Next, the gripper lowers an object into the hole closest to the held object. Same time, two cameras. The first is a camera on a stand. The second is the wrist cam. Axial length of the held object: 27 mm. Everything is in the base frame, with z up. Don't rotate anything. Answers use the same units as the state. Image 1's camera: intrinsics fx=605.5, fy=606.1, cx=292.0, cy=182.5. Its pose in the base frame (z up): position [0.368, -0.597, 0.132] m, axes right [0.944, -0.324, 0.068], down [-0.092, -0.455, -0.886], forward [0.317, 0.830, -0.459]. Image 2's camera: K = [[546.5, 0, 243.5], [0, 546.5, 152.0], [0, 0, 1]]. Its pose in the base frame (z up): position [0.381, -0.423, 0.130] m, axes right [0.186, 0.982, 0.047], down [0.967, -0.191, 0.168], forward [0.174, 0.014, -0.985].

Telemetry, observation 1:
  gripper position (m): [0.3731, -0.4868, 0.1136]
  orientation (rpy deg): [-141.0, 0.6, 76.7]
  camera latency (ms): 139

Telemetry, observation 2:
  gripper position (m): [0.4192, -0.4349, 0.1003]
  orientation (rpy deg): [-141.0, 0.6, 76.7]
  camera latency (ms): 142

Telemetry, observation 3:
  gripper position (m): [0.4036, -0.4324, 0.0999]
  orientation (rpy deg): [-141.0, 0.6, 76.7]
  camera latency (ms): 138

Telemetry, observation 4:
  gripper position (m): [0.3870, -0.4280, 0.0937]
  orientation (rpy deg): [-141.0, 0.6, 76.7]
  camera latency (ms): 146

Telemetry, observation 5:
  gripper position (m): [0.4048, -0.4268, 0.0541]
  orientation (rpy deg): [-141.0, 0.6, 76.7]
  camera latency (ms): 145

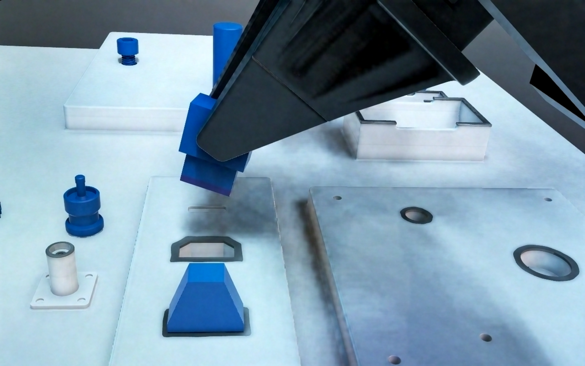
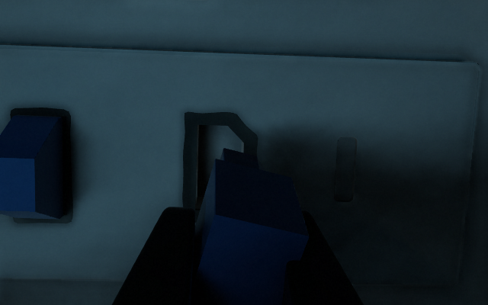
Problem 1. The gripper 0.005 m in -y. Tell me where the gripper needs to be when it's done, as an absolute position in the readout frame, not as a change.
[0.4048, -0.4318, 0.0541]
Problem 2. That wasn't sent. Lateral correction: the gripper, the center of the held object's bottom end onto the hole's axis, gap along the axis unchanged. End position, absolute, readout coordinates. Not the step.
[0.4043, -0.4288, 0.0541]
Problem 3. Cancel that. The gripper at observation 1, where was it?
[0.3731, -0.4868, 0.1136]
